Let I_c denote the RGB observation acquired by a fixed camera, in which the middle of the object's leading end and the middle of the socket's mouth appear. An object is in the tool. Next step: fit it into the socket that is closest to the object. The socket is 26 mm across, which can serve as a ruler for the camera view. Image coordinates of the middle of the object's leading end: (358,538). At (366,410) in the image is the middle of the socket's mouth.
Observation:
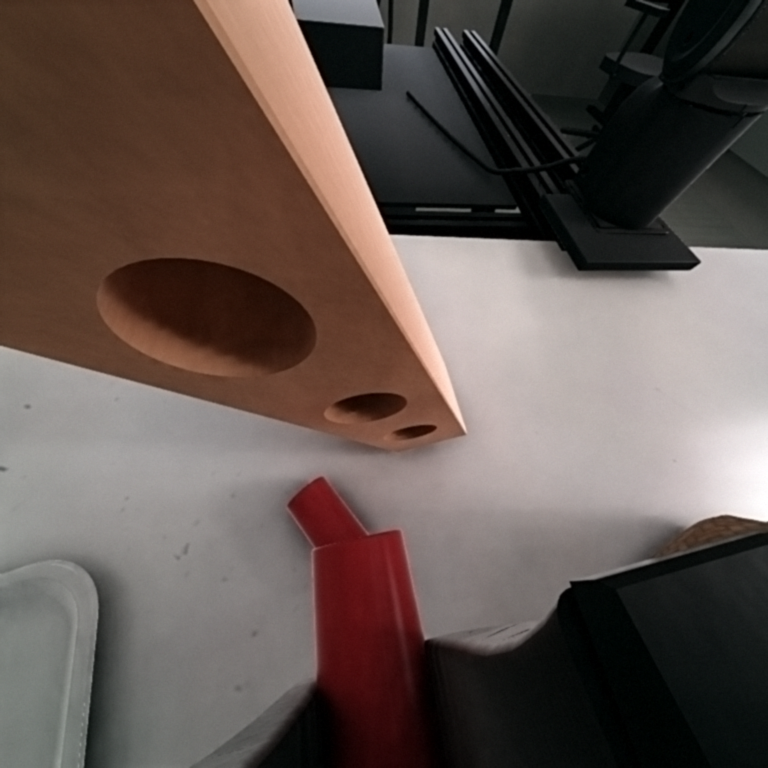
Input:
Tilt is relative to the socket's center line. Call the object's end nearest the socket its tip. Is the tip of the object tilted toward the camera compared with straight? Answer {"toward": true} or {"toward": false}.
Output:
{"toward": false}

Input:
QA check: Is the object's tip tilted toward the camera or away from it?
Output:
The tip is tilted 7° away from the camera.

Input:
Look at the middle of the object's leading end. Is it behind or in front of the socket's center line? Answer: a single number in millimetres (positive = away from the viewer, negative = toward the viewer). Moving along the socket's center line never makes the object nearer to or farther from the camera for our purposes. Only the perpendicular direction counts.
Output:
4.1

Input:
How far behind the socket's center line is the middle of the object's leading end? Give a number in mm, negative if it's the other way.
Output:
4.1

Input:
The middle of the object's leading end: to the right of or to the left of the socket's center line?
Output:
left

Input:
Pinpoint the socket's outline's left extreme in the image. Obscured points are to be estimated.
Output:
(324,416)

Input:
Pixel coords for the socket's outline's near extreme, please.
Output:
(366,393)

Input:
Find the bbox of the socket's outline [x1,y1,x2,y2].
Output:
[324, 392, 407, 423]

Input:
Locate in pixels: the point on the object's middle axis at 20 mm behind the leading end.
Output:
(370,641)

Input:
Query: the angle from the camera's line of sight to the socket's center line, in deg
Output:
71

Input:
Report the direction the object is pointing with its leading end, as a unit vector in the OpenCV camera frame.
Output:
[-0.20, -0.83, 0.52]

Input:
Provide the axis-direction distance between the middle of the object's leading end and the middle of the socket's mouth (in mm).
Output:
34.1

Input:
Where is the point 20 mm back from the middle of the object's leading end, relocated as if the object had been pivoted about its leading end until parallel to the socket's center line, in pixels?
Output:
(369,637)

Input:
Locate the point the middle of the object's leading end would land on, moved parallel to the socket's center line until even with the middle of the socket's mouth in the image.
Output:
(344,417)

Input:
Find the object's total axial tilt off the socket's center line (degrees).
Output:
7
